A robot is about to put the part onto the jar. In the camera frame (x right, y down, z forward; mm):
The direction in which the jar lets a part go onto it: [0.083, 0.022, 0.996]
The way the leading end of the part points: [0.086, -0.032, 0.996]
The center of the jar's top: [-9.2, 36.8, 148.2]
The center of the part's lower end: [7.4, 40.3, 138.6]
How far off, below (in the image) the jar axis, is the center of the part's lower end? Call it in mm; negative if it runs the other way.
4
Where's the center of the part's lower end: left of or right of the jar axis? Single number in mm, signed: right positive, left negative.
17
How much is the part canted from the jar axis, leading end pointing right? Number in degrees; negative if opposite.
0.2
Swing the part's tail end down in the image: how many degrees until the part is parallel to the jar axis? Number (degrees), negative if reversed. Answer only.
-3.1
